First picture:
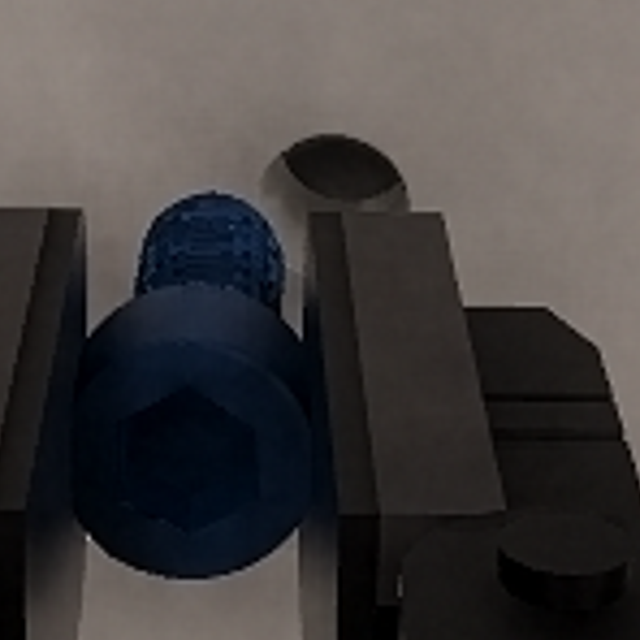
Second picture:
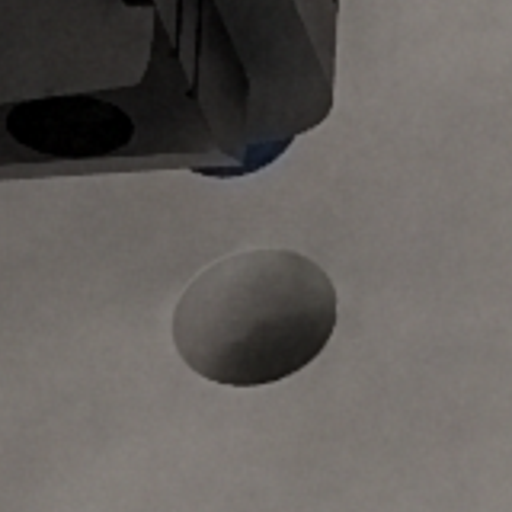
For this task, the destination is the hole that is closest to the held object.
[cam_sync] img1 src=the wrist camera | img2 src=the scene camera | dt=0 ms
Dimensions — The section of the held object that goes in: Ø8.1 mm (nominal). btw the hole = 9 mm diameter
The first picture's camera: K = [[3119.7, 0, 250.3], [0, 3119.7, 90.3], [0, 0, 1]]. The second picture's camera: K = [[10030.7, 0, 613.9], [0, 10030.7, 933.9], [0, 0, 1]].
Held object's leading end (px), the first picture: (212, 260)
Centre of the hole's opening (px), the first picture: (332, 209)
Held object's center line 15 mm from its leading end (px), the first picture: (200, 360)
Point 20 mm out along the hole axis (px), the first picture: (305, 333)
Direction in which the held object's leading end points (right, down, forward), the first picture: [0.03, -0.29, 0.96]
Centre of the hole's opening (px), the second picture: (253, 315)
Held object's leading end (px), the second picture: (227, 118)
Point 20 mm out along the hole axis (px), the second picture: (181, 97)
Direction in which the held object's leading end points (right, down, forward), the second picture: [0.16, 0.46, 0.87]
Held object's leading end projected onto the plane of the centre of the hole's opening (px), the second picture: (262, 223)
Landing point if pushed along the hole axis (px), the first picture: (230, 203)
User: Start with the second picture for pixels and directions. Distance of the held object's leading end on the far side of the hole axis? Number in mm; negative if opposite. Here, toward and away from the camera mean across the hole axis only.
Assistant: 5.8
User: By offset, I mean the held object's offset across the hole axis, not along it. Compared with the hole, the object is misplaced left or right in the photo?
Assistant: Right
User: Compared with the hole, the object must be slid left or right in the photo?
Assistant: Left
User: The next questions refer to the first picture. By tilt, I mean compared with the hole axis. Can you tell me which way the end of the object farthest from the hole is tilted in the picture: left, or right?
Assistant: Right
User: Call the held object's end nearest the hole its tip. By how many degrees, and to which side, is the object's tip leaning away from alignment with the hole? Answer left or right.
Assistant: 3.6 degrees, left
